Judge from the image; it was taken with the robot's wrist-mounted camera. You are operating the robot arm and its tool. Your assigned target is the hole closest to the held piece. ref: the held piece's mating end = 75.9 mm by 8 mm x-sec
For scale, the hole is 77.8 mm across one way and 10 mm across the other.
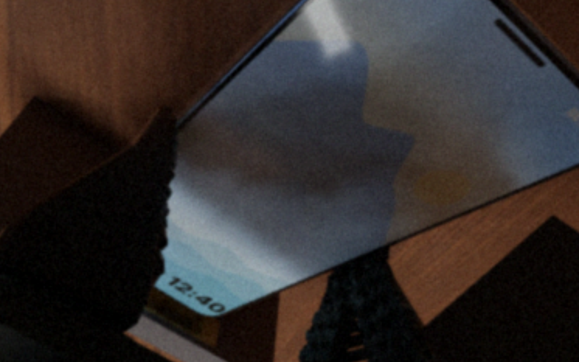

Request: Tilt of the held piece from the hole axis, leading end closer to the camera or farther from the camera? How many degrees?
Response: 0°

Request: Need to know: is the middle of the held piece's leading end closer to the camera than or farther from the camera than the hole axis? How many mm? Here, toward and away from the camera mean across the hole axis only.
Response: Farther, 3.3 mm
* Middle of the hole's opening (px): (132, 286)
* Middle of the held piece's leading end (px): (143, 272)
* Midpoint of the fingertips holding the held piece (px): (260, 192)
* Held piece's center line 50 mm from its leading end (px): (211, 228)
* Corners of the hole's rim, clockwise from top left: (60, 232), (204, 315), (200, 337), (49, 252)
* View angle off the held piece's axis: 34°
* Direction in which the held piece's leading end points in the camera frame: [-0.56, 0.53, 0.64]
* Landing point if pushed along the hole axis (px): (135, 277)
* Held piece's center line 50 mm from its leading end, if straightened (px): (211, 229)
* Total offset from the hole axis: 4.1 mm
